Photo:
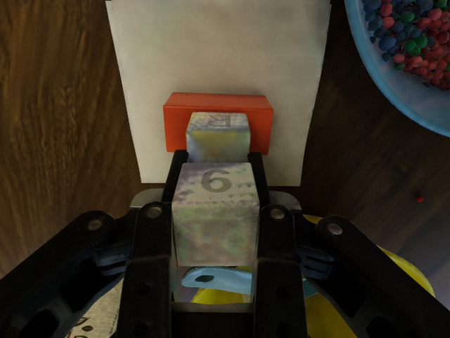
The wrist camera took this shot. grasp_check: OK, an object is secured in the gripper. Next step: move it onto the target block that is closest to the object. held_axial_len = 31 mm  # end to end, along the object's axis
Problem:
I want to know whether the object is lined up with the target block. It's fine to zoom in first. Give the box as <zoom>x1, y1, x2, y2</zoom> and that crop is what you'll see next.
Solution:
<zoom>120, 80, 310, 270</zoom>
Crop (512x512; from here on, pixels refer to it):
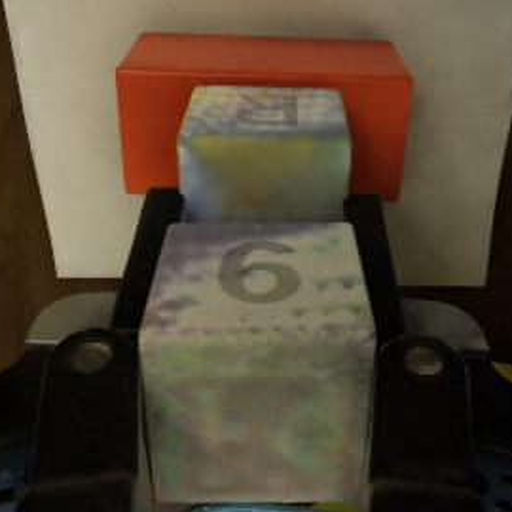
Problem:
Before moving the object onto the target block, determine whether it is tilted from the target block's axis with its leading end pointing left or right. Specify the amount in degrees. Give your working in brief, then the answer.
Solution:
Leading end at (260, 298)
30 mm back along its center line: (258, 424)
If it were straight, that would be at (256, 425)
The difference has a component of 1.7 px right
At about 7.58 px/mm, that's 1.7 / 7.58 = 0.2 mm
Its rear end leans asin(0.2 / 30) = 0° that way
Final answer: 0°
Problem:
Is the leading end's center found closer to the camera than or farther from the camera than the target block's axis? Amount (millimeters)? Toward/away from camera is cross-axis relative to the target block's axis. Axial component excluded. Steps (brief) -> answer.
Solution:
Leading end at (260, 298), target block at (263, 217)
Gap along the axis ≈ 11.5 mm
Pushed straight on, it lands at (261, 263)
Its miss has a component of 45.8 px farther from the camera
Scale that way ≈ 4.88 px/mm
Offset = 45.8 / 4.88 = 9.4 mm
Final answer: 9.4 mm farther
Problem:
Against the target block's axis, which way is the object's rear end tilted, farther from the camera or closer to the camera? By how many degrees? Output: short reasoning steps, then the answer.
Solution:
If it were straight, the object would be seen about 34° from end-on
It's seen about 33° from end-on
Its rear end leans 34 - 33 = 1° closer to the camera, so its leading end points farther from the camera
Final answer: 1° closer
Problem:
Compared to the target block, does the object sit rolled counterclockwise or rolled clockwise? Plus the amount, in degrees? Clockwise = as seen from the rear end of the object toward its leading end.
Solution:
1° counterclockwise
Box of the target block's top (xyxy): [175, 136, 353, 289]
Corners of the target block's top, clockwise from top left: (175, 136), (353, 140), (341, 289), (182, 286)
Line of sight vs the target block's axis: 27°
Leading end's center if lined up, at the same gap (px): (262, 250)
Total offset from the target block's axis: 9.4 mm
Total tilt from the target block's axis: 1°
